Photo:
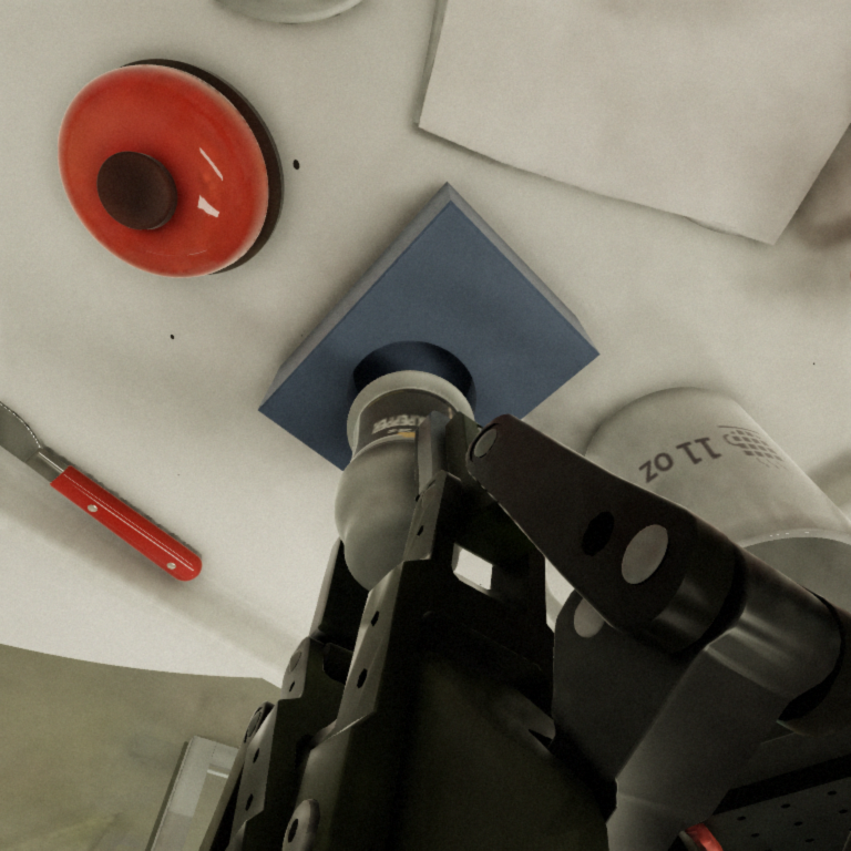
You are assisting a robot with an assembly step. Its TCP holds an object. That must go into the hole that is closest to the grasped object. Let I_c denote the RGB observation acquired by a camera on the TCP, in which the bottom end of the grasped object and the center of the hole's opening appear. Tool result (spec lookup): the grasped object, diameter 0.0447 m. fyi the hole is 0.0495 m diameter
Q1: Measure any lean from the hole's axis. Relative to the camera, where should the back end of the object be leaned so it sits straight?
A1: Away from the camera

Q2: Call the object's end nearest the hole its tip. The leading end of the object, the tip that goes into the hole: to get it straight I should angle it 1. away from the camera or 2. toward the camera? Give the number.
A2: 2
